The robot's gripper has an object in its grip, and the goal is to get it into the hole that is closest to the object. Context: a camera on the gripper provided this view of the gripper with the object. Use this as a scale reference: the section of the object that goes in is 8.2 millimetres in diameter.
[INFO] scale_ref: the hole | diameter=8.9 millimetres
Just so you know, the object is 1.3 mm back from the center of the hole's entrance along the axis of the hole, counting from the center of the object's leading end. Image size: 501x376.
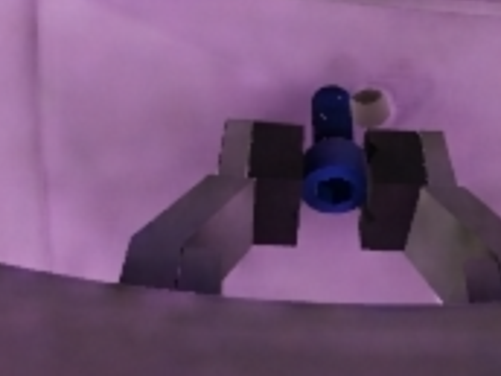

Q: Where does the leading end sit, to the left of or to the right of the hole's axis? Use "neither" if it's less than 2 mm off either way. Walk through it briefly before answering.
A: Leading end at x=330, y=99, hole at x=369, y=108
Gap along the axis ≈ 1.3 mm
Pushed straight in, it lands at x=330, y=96
Its miss has a component of 37.3 px left
Scale that way ≈ 4.69 px/mm
Offset = 37.3 / 4.69 = 8.0 mm
Answer: Left
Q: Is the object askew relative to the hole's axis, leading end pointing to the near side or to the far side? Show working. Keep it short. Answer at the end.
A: If it were straight, the object would be seen about 22° from end-on
It's seen about 38° from end-on
Its tail end leans 38 - 22 = 16° to the far side, so its leading end points to the near side
Answer: Near side
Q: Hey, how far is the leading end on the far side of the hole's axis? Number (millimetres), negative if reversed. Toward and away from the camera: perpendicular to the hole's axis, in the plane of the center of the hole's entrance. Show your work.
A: Leading end at x=330, y=99, hole at x=369, y=108
Gap along the axis ≈ 1.3 mm
Pushed straight in, it lands at x=330, y=96
Its miss has a component of 15.3 px to the near side
Scale that way ≈ 4.3 px/mm
Offset = 15.3 / 4.3 = 3.6 mm
Answer: -3.6
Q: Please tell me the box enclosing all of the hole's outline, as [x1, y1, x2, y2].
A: [348, 89, 390, 127]
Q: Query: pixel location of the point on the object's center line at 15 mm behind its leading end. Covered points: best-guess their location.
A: x=332, y=145
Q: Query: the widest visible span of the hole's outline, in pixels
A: 42
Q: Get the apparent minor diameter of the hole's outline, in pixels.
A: 38
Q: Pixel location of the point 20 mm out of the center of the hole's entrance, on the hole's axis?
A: x=375, y=149
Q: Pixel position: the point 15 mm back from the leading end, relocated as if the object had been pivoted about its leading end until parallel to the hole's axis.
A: x=331, y=128
